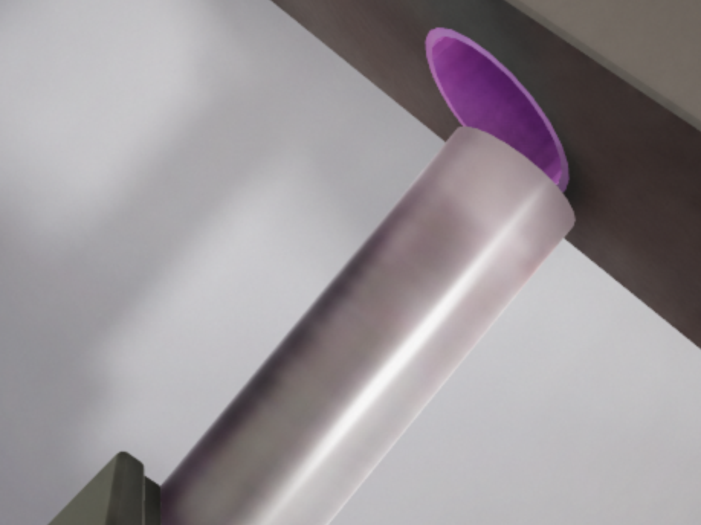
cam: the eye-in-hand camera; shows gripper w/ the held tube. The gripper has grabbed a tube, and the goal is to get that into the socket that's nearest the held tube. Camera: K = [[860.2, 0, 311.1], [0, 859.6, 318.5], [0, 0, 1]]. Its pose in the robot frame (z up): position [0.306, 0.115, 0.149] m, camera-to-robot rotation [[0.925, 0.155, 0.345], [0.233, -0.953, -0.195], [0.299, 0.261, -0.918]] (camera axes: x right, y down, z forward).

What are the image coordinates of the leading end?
[520, 170]
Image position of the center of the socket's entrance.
[494, 115]
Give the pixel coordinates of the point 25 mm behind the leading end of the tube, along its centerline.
[403, 312]
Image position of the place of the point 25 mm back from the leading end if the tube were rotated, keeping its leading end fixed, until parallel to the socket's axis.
[383, 293]
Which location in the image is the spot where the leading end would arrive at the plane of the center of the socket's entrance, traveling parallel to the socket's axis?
[536, 156]
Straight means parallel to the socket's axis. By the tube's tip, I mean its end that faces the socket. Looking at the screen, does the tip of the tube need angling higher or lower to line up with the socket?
Lower
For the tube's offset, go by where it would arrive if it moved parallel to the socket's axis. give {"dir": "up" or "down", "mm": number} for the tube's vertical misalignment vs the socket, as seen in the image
{"dir": "down", "mm": 8.0}
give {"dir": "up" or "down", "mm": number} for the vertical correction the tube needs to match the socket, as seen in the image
{"dir": "up", "mm": 8.0}
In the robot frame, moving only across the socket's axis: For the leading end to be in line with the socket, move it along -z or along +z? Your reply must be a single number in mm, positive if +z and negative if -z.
-4.2
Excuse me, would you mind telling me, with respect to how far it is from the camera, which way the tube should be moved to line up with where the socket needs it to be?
Farther from the camera
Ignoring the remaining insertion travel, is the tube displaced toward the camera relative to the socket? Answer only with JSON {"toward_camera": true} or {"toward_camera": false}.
{"toward_camera": true}
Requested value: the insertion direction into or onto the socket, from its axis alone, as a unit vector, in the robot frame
[0.60, 0.80, 0.00]
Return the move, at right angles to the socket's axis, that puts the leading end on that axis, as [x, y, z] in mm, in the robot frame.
[-5.5, 4.2, -4.2]
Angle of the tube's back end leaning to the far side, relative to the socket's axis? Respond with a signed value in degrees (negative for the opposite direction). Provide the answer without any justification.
1
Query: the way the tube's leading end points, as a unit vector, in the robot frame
[0.48, 0.87, -0.05]
